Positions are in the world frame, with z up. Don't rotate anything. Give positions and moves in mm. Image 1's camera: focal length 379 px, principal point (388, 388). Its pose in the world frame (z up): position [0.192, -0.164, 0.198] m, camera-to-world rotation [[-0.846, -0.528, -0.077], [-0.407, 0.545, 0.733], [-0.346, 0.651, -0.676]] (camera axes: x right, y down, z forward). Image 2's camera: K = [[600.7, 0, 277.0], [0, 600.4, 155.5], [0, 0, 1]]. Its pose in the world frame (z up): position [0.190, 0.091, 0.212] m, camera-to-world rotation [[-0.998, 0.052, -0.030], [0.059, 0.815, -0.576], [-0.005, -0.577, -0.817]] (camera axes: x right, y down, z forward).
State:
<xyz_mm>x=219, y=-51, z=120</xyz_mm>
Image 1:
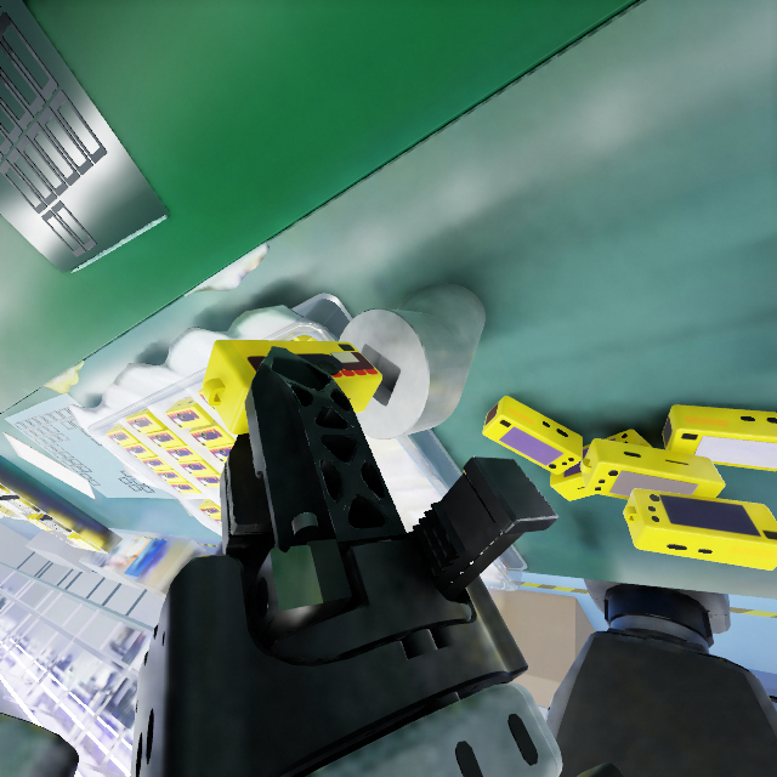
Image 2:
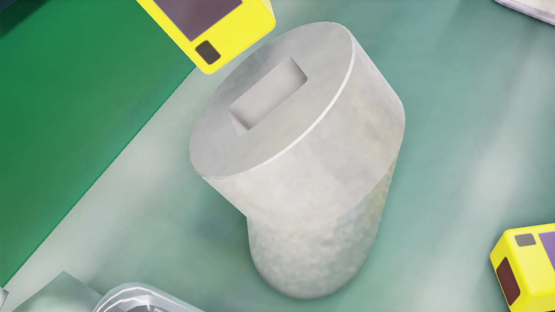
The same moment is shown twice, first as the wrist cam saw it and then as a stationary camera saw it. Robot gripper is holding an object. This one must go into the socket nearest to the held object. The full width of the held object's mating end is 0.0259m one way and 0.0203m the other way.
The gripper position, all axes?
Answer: x=219, y=-51, z=120
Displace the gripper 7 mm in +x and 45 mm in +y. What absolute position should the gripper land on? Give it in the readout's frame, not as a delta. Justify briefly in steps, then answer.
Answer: Now at x=219, y=-51, z=120
Move by x=7, y=45, z=0
x: 219 + 7 = 226
y: -51 + 45 = -6
z: 120 + 0 = 120
Final answer: x=226, y=-6, z=120
